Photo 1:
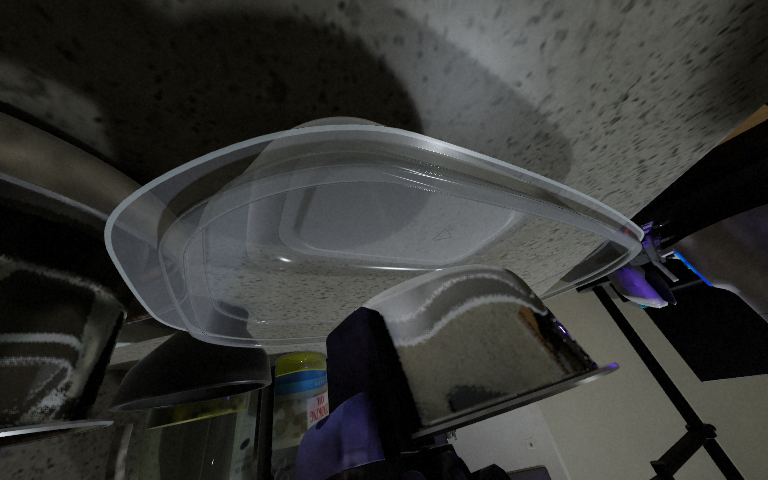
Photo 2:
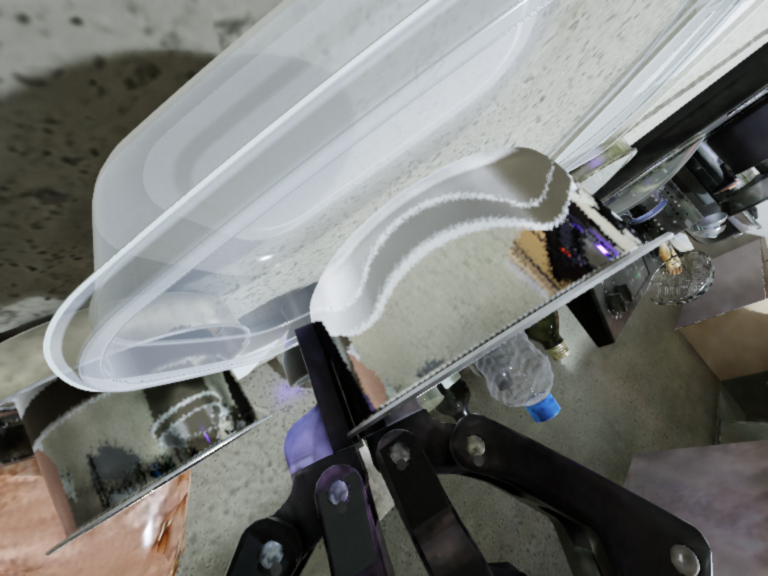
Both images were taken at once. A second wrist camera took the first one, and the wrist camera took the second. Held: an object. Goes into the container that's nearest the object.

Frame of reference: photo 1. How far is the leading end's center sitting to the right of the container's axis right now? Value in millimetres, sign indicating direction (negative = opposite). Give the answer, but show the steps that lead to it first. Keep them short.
Leading end at [423, 315], container at [438, 302]
Gap along the axis ≈ 6.4 mm
Pushed straight in, it lands at [420, 303]
Its miss has a component of 17.6 px to the left
Scale that way ≈ 1.86 px/mm
Offset = 17.6 / 1.86 = 9.5 mm
Answer: -9.5
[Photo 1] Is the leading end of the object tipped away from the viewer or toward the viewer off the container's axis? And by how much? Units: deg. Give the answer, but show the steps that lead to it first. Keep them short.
If it were straight, the object would be seen about 78° from end-on
It's seen about 72° from end-on
Its back end leans 78 - 72 = 6° toward the viewer, so its leading end points away from the viewer
Answer: away, 6°
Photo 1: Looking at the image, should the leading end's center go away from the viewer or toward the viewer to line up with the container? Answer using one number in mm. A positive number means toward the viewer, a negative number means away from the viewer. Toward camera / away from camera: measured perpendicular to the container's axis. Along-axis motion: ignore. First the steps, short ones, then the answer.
Photo 1: leading end at [423, 315], container at [438, 302]
Photo 2: leading end at [424, 248], container at [442, 215]
Let g be the gap along the axis, d the offset away from photo 1's camera, and s the offset to the right in photo 1
s ≈ -9.4 mm
In photo 1 it looks 4.1 mm out along the axis: 0.97 g + 0.25 d + 0.01 s = 4.1
In photo 2 it looks -12.3 mm across the axis (right is positive): 0.56 d + 0.83 s = -12.3
Solving: g = 6.4 mm, d = -8.0 mm
Answer: -8.0
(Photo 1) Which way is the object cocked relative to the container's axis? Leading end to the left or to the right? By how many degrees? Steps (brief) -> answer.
Leading end at [423, 315]
30 mm back along its center line: [449, 380]
If it were straight, that would be at [442, 383]
The difference has a component of 7.9 px to the right
At about 2.29 px/mm, that's 7.9 / 2.29 = 3.4 mm
Its back end leans asin(3.4 / 30) = 7° that way, so its leading end points to the left
Answer: left, 7°
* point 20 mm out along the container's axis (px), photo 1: [450, 341]
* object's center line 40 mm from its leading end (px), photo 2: [490, 340]
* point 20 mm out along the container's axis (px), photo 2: [474, 259]
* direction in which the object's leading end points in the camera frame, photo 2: [-0.51, -0.80, 0.32]
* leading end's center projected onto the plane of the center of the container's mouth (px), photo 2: [414, 234]
